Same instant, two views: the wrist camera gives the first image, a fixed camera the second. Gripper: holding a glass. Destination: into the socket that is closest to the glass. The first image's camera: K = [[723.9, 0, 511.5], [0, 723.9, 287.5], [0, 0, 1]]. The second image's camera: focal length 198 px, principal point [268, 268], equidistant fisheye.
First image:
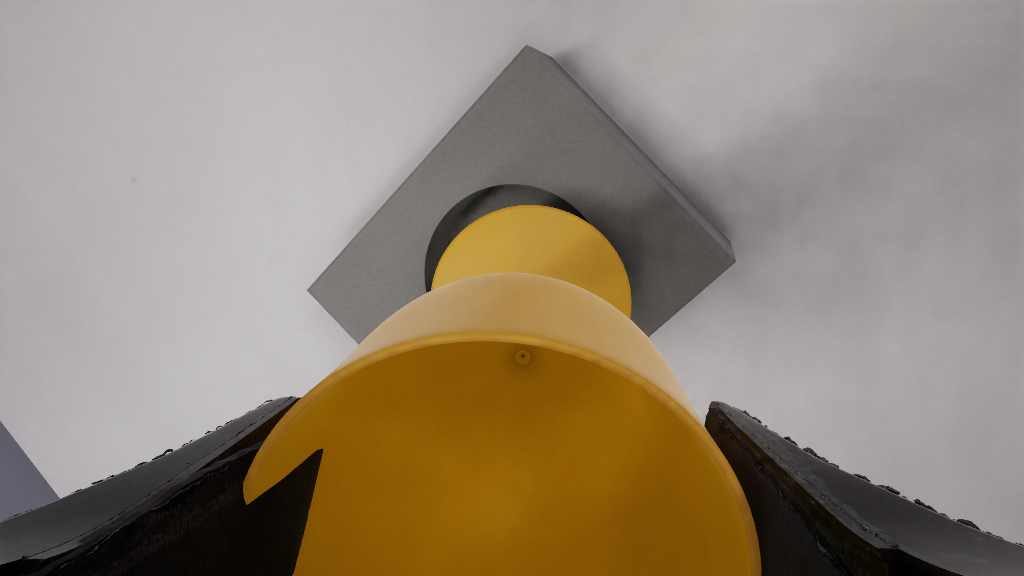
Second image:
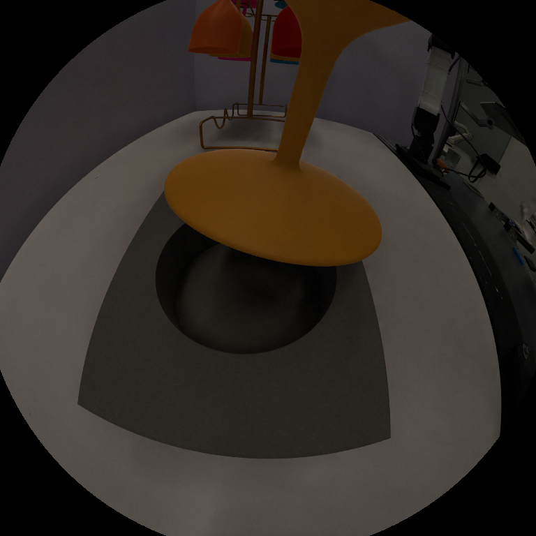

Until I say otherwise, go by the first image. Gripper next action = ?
Swing the glass's rear end 10.5 degrees left, pivoting on its leading end. Move the glass 14 mm left and 2 mm up in the image. Then guide it straight in.

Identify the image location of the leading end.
[530, 304]

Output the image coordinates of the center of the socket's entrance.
[514, 279]

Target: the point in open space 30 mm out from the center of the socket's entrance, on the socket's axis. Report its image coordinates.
[495, 295]

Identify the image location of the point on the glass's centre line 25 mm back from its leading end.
[527, 323]

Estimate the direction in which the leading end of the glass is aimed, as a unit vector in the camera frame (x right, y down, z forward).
[0.06, -0.24, 0.97]

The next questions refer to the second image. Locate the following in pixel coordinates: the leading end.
[280, 185]

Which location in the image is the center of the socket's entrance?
[245, 257]

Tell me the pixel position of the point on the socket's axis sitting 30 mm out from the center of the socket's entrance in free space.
[243, 198]

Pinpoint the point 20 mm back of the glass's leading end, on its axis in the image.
[296, 130]

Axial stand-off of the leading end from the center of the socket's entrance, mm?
31 mm

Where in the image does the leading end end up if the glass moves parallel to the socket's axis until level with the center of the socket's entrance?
[272, 245]

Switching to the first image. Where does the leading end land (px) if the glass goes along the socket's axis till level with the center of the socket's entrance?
[546, 287]
